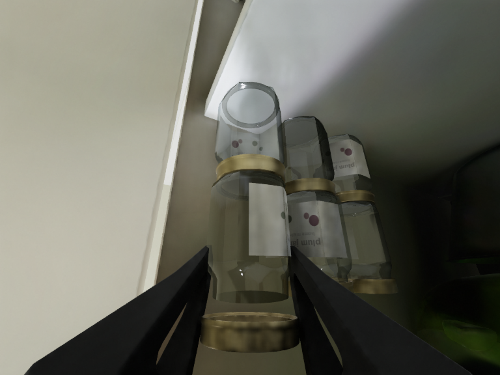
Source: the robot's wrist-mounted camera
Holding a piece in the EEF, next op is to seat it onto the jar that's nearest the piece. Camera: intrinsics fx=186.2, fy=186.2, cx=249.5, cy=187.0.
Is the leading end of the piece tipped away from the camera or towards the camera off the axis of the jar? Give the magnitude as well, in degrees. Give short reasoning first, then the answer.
Leading end at [249, 315]
10 mm back along its center line: [249, 341]
If it were straight, that would be at [249, 340]
The difference has a component of 1.1 px towards the camera
At about 0.82 px/mm, that's 1.1 / 0.82 = 1.3 mm
Its tail end leans asin(1.3 / 10) = 7° that way, so its leading end points away from the camera
Answer: away, 7°

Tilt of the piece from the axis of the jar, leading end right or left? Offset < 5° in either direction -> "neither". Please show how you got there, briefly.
Leading end at [249, 315]
10 mm back along its center line: [249, 341]
If it were straight, that would be at [249, 340]
The difference has a component of 0.1 px left
At about 2.09 px/mm, that's 0.1 / 2.09 = 0.0 mm
Its tail end leans asin(0.0 / 10) = 0° that way
Answer: neither

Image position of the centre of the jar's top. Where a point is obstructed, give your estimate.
[250, 296]

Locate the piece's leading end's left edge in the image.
[202, 315]

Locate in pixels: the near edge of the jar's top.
[250, 303]

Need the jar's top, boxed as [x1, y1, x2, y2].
[212, 290, 288, 303]

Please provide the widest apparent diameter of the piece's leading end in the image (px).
98 px

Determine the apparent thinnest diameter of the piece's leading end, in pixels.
10 px

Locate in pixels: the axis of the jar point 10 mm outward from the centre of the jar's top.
[250, 317]

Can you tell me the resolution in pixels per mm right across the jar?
1.8

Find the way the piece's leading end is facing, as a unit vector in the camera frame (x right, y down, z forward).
[0.01, -0.87, 0.50]

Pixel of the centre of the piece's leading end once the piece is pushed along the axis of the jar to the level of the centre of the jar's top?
[249, 298]
